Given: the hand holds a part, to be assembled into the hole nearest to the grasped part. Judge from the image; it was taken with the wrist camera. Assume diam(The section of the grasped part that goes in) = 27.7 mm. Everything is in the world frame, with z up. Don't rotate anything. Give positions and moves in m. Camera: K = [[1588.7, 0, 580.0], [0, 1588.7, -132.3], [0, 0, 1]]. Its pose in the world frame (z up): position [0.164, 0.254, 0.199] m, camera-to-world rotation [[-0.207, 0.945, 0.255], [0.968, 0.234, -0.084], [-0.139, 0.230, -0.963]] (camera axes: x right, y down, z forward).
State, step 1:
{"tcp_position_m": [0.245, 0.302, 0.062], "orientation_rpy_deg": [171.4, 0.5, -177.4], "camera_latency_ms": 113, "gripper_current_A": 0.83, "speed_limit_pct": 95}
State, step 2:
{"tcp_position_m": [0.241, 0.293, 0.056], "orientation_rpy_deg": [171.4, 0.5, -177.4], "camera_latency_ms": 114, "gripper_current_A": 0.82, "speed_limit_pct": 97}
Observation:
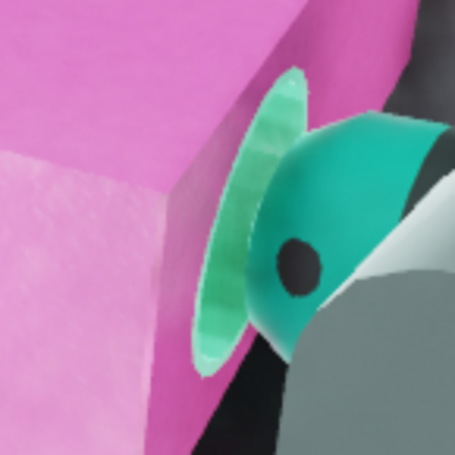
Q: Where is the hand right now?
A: [0.241, 0.293, 0.056]
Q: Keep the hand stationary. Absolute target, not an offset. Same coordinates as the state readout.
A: [0.241, 0.293, 0.056]
